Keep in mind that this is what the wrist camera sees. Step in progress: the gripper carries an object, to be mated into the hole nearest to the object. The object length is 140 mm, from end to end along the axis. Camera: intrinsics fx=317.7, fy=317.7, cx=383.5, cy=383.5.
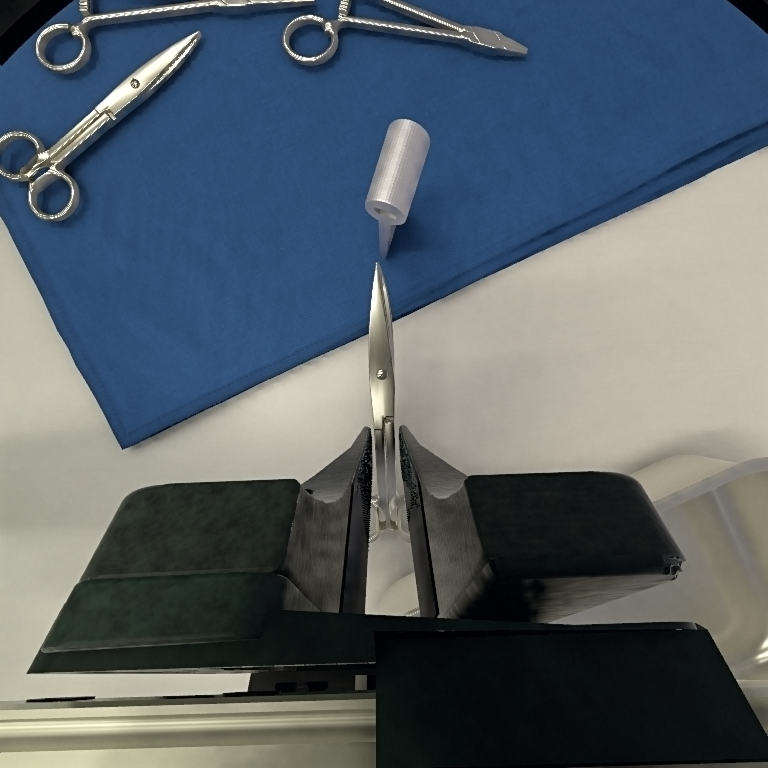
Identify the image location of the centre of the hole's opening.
(385, 213)
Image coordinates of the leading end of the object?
(377, 262)
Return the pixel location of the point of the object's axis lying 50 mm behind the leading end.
(382, 379)
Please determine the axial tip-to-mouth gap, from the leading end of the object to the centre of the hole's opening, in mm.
19.4 mm
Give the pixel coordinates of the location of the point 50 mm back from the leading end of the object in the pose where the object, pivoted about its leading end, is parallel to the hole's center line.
(340, 377)
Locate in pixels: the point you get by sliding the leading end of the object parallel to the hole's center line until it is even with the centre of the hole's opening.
(392, 215)
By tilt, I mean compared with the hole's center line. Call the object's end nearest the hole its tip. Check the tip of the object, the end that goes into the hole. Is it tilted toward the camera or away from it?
Toward the camera
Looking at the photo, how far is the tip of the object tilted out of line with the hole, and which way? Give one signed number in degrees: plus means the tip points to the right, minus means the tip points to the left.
-21°
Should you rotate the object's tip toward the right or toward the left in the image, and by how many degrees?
Toward the right, 21°
